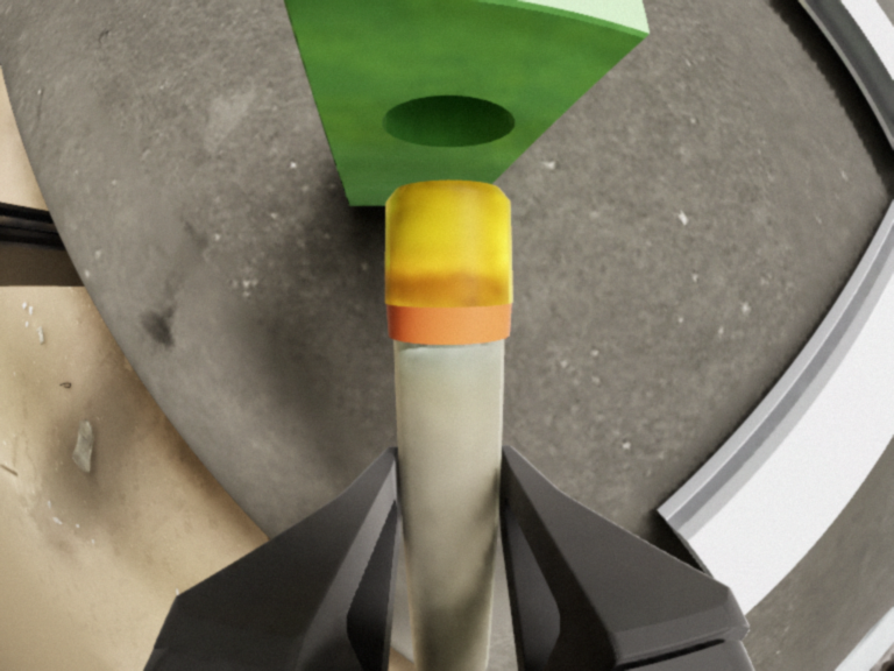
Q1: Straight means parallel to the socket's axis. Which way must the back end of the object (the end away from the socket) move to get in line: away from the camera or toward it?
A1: Toward it
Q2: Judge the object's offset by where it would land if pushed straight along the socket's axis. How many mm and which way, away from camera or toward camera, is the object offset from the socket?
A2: 3 mm away from the camera.
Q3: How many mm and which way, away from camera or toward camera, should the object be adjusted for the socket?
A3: 3 mm toward the camera.
